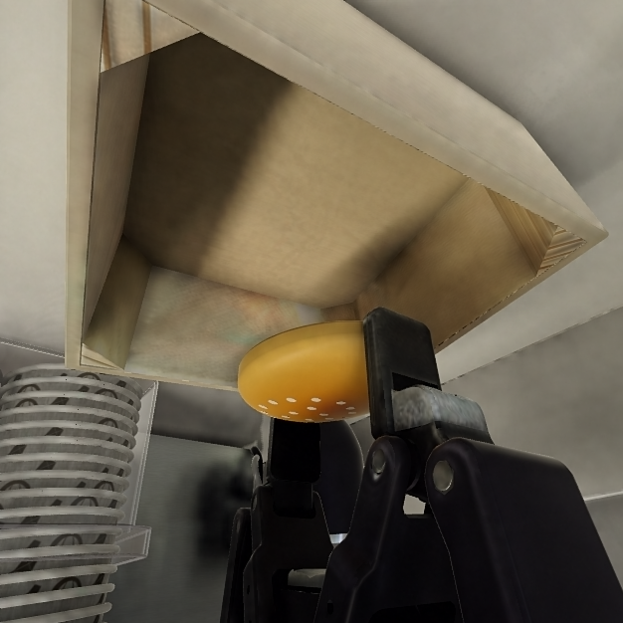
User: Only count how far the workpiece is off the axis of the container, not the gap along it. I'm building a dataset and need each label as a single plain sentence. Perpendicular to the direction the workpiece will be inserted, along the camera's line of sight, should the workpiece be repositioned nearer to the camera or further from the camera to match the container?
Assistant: It should be repositioned nearer to the camera.
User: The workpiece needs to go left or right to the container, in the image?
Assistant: Left
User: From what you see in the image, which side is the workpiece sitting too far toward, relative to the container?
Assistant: The right
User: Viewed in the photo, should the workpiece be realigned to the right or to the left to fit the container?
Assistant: Left
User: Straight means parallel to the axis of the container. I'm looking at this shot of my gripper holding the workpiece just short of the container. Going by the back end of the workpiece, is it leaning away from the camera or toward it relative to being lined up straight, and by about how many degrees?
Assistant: Away from the camera, 4°
